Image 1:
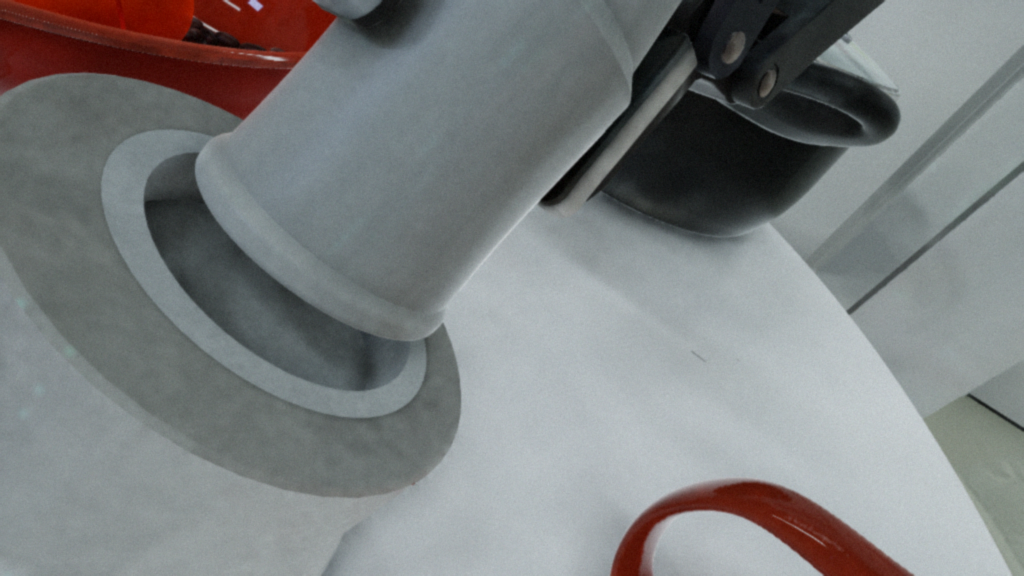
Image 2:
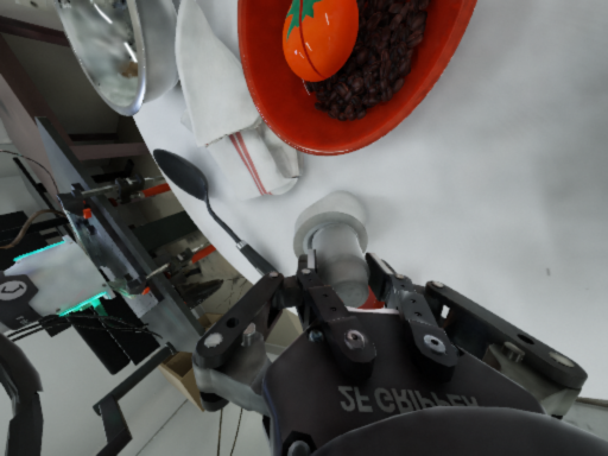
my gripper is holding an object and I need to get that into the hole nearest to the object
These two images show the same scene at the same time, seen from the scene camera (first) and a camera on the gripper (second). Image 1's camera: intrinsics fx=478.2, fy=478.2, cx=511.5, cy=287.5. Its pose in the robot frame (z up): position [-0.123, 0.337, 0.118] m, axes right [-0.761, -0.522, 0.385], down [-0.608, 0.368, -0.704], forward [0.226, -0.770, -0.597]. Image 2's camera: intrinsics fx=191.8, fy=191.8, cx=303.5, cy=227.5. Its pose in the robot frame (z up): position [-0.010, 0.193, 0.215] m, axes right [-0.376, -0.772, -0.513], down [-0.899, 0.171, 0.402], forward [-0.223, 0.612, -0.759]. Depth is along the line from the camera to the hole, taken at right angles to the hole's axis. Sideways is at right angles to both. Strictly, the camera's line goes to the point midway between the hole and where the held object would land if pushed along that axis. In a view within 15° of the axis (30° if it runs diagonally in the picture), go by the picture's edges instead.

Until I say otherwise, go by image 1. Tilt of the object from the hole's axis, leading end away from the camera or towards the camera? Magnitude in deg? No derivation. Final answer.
towards, 4°

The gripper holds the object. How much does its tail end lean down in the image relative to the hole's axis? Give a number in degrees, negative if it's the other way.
-6

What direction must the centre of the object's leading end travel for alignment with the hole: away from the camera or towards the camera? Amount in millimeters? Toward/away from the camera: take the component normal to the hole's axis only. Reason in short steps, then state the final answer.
Image 1: leading end at (331, 246), hole at (304, 267)
Image 2: leading end at (335, 243), hole at (330, 245)
Let g be the gap along the axis, d the offset away from image 1's camera, and s the offset downward in image 1
s ≈ 0.4 mm
In image 1 it looks 5.5 mm out along the axis: 0.87 g + 0.5 d = 5.5
In image 2 it looks -1.2 mm out along the axis: 0.6 g - 0.49 d + 0.63 s = -1.2
Solving: g = 2.7 mm, d = 6.3 mm
=> towards, 6.3 mm
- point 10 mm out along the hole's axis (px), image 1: (347, 228)
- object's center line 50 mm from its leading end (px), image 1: (535, 11)
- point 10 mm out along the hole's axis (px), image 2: (331, 251)
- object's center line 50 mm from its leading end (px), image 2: (342, 275)
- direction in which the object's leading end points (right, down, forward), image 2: [0.03, -0.41, 0.91]
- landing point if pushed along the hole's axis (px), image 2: (334, 241)
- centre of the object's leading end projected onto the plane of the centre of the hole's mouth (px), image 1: (320, 256)

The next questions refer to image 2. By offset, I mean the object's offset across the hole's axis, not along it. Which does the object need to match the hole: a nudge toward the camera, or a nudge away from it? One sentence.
It needs a nudge away from the camera.

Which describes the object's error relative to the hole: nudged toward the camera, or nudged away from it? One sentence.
It's nudged toward the camera.

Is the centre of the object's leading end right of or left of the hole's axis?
right

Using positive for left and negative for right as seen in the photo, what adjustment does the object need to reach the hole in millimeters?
+5.3 mm
